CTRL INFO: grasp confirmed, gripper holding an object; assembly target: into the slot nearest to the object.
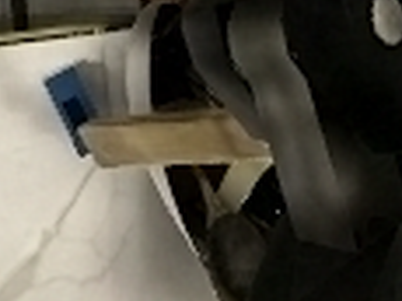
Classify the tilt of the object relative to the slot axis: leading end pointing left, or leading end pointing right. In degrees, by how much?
21° left
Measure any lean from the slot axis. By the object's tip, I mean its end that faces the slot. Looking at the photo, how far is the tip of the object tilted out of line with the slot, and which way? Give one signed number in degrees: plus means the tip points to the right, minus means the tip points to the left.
-21°
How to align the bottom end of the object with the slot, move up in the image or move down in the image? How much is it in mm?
Can't tell exactly from this view: probably between 5.0 mm up and 5.0 mm down. I'd look again from closer, or from another side.
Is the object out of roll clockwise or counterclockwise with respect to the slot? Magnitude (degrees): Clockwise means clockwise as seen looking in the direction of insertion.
4° counterclockwise
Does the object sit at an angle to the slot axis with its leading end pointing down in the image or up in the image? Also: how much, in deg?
9° down
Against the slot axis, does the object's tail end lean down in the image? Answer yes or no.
No
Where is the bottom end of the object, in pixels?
(93, 143)
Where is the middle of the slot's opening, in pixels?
(78, 116)
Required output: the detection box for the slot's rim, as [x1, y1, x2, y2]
[61, 94, 94, 139]
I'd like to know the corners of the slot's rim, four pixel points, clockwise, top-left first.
(61, 103), (77, 94), (94, 130), (79, 139)
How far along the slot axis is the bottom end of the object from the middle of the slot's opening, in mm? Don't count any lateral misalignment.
Unclear from nearly end-on: roughly 68 to 114 mm. A side view would settle it.
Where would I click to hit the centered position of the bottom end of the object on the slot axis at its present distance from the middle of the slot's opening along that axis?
(93, 142)
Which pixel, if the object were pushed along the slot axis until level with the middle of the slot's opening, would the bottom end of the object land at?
(78, 117)
